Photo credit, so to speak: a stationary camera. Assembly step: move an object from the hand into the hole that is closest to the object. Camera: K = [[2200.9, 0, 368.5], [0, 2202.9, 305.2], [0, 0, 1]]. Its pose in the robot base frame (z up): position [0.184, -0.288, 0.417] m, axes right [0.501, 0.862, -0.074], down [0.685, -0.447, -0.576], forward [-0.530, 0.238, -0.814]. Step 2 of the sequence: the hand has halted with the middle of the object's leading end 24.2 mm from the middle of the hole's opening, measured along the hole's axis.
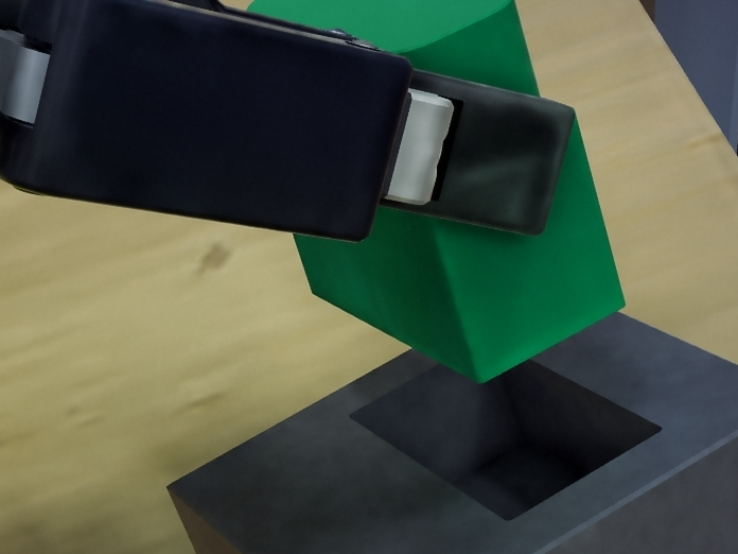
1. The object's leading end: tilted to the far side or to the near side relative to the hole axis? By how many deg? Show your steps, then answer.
Leading end at (461, 299)
50 mm back along its center line: (385, 46)
If it were straight, that would be at (368, 50)
The difference has a component of 1.5 px to the near side
At about 1.72 px/mm, that's 1.5 / 1.72 = 0.9 mm
Its tail end leans asin(0.9 / 50) = 1° that way, so its leading end points to the far side
Answer: Far side, 1°
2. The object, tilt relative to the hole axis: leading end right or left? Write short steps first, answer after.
Leading end at (461, 299)
50 mm back along its center line: (385, 46)
If it were straight, that would be at (368, 50)
The difference has a component of 17.4 px right
At about 5.8 px/mm, that's 17.4 / 5.8 = 3.0 mm
Its tail end leans asin(3.0 / 50) = 3° that way, so its leading end points left
Answer: Left
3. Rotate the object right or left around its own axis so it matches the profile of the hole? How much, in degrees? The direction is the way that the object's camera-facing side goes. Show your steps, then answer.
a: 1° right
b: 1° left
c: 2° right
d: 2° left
Across its leading end, its midline runs from (389, 336) to (530, 263)
Matched to the hole, that would run from (388, 335) to (532, 263)
So it's rolled about 2° right
Answer: d
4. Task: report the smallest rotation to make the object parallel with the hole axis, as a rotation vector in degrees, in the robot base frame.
[3, -2, 2]
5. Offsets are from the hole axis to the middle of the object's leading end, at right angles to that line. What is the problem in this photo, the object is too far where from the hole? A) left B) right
B
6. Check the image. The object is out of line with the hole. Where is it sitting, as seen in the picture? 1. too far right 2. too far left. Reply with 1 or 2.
1
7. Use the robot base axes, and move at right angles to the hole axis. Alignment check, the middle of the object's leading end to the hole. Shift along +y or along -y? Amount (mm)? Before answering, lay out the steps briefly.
Move right ≈ -1.7 mm, along [0.25, 0.95, 0.16]
Move to the far side ≈ -3.3 mm, along [-0.80, 0.30, -0.52]
y: -1.7 × 0.95 + -3.3 × 0.3 = -2.6 mm
Answer: -y, 2.6 mm
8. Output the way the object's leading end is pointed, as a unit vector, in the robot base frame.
[0.51, -0.05, -0.86]
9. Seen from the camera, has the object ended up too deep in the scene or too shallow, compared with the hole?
Too deep
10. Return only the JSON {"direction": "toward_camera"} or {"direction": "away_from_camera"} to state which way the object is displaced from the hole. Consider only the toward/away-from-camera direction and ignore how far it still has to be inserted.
{"direction": "away_from_camera"}
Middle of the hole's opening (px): (496, 421)
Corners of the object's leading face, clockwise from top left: (310, 293), (444, 225), (628, 305), (480, 385)
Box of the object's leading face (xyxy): [310, 225, 628, 385]
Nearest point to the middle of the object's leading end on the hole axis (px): (454, 309)
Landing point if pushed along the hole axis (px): (502, 411)
